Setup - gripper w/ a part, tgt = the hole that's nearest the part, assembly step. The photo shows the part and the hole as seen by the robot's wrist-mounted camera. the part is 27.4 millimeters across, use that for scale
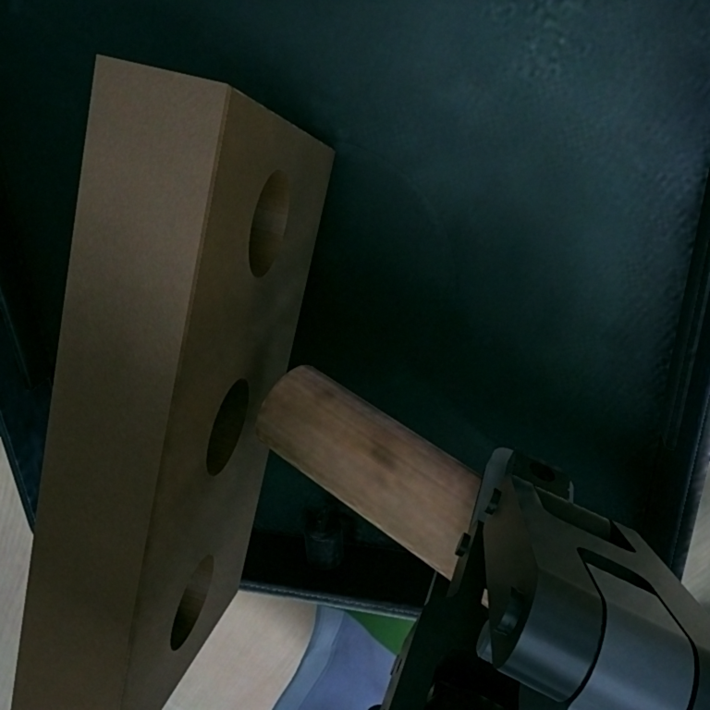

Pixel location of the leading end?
[284, 402]

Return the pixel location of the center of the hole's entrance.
[228, 426]

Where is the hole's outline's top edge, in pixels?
[244, 378]

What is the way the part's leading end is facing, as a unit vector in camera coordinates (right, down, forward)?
[-0.79, -0.49, 0.36]

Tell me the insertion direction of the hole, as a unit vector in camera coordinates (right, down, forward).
[-0.96, -0.27, 0.12]

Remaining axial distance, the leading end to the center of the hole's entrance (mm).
11.6 mm

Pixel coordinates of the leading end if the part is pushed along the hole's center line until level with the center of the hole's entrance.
[248, 391]

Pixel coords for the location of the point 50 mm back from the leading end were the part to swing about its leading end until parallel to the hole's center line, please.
[443, 448]

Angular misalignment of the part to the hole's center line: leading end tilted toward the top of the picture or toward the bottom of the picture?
up

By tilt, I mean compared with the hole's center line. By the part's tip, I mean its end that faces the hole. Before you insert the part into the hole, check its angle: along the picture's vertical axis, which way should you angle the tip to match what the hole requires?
Down

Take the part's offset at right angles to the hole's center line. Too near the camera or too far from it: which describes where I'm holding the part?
Too far from it.

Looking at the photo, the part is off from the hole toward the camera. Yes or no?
No

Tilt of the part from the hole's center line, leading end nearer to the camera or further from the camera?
further

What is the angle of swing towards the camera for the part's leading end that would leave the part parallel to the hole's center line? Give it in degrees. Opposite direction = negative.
13

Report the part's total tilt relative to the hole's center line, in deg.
21°
